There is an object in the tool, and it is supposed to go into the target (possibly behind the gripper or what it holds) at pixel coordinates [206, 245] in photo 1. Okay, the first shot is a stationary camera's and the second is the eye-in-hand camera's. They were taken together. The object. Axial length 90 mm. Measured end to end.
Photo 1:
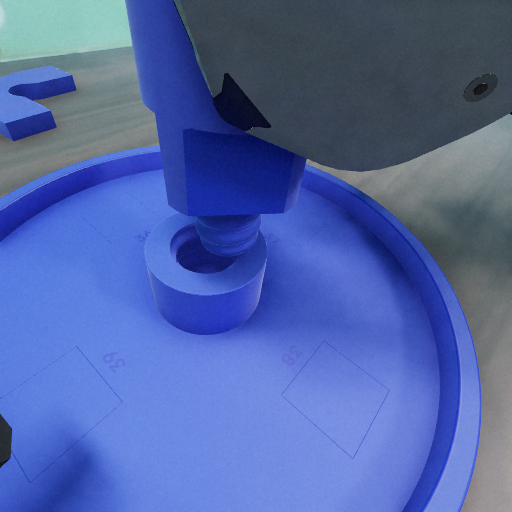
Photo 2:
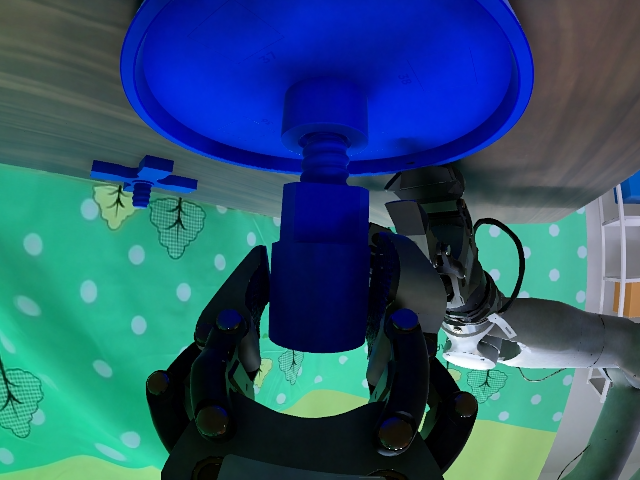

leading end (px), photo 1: (226, 241)
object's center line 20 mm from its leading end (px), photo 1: (228, 194)
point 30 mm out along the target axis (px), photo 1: (205, 172)
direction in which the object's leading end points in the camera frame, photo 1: [-0.09, 0.69, 0.72]
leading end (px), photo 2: (326, 140)
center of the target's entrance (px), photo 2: (325, 143)
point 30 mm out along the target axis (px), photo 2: (323, 202)
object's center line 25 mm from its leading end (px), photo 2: (323, 191)
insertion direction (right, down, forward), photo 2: [0.03, -1.00, 0.07]
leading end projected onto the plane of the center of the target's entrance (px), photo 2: (326, 137)
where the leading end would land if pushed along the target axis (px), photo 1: (226, 244)

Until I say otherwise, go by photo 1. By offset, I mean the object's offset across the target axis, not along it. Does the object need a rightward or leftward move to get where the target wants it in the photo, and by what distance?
Leftward, 6.9 mm

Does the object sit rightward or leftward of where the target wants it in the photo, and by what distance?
Rightward, 6.9 mm

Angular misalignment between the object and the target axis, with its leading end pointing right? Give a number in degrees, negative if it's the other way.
0

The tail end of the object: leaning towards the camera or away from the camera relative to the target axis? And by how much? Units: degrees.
1 deg away

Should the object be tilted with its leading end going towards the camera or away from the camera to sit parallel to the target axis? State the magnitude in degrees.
1 deg away

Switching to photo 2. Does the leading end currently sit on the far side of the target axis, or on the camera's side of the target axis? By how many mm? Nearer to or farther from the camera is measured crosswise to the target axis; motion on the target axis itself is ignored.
6.9 mm to the camera's side

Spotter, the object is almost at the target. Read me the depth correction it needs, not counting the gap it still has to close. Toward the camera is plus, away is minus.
-6.9 mm
